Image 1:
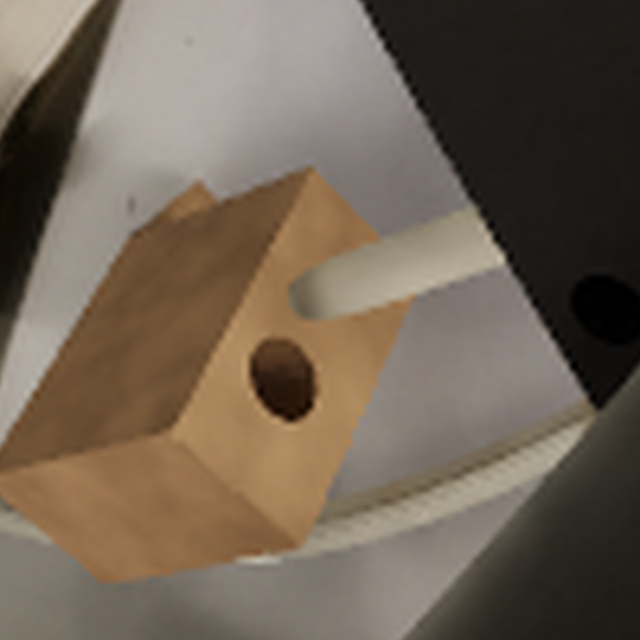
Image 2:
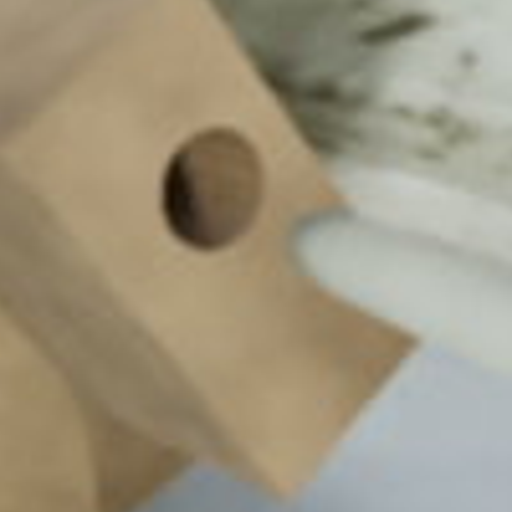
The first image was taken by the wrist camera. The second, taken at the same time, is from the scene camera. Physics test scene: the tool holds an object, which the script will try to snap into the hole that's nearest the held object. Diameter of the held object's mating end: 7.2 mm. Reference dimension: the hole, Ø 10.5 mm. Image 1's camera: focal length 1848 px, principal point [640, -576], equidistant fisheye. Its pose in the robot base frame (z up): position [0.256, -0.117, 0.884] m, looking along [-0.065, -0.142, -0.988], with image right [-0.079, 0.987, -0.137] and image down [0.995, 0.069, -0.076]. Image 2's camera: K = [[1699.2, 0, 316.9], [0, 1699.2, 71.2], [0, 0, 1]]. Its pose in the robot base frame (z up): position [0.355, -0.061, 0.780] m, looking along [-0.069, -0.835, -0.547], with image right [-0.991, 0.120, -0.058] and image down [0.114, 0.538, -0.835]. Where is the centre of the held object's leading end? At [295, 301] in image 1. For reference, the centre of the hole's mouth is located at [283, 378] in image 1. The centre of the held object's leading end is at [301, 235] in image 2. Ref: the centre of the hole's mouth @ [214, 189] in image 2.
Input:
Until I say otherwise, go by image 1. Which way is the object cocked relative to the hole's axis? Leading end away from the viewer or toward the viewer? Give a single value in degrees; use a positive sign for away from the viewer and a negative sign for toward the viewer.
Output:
-5
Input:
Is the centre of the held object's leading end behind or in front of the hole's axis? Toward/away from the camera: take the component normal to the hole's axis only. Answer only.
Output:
Behind
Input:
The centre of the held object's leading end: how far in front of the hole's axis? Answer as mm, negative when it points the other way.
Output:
-5.4
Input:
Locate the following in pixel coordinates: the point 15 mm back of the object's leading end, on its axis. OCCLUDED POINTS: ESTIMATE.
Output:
[391, 269]
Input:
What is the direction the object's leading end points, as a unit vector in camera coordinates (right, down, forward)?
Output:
[-0.82, 0.49, 0.31]
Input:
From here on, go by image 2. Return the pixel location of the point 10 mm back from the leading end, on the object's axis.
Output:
[374, 267]
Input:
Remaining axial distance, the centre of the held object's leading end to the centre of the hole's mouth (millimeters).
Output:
0.9 mm
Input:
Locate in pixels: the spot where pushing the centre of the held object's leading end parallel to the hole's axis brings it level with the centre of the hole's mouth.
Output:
[295, 233]
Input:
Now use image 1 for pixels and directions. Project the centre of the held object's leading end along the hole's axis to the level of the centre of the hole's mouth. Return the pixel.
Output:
[290, 303]
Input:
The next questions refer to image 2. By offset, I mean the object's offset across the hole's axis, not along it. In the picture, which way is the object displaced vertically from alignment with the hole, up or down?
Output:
Down
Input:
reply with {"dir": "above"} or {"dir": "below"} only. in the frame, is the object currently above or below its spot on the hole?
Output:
{"dir": "below"}
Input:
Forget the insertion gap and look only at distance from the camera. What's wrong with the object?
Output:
Too far from the camera.
